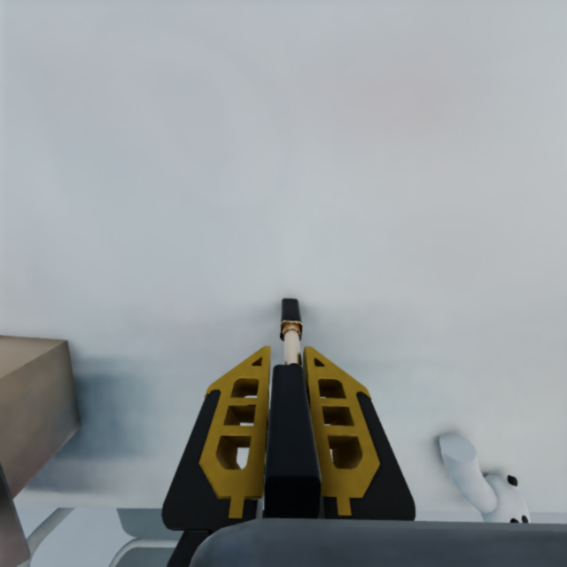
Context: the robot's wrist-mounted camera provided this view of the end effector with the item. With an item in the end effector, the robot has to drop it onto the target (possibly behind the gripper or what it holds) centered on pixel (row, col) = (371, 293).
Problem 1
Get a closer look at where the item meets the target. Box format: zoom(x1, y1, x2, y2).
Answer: zoom(230, 320, 340, 430)
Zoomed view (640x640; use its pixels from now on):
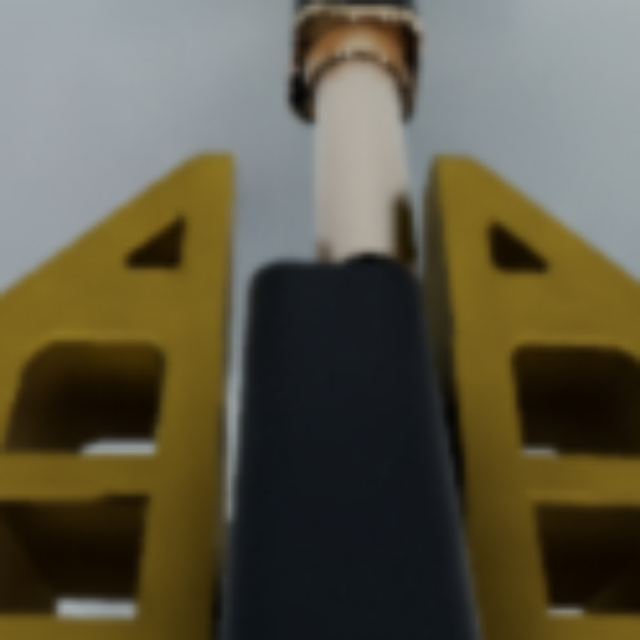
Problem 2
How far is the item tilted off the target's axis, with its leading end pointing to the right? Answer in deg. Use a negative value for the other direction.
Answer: -1
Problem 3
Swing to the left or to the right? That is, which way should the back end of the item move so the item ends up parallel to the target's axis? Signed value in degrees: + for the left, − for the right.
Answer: +1
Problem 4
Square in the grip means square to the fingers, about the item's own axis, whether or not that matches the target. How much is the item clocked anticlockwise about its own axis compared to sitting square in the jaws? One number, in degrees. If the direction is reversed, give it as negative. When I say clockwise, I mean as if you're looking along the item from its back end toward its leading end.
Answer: +1
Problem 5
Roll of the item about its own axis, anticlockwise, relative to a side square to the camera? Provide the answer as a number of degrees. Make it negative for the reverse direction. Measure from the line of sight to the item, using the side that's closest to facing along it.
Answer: -4
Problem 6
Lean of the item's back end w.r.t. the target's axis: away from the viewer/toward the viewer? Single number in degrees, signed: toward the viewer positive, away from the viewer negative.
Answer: +8
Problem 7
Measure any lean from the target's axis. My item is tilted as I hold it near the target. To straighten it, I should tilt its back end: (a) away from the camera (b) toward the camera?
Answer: a
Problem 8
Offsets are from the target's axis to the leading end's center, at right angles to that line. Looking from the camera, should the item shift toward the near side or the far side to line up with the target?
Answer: Near side
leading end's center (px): (333, 342)
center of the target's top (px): (369, 298)
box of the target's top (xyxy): [314, 252, 423, 344]
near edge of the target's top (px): (367, 252)
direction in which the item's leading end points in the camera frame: [-0.01, -0.15, 0.99]
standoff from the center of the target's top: 1.2 mm
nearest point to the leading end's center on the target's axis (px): (369, 308)
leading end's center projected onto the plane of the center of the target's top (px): (333, 332)
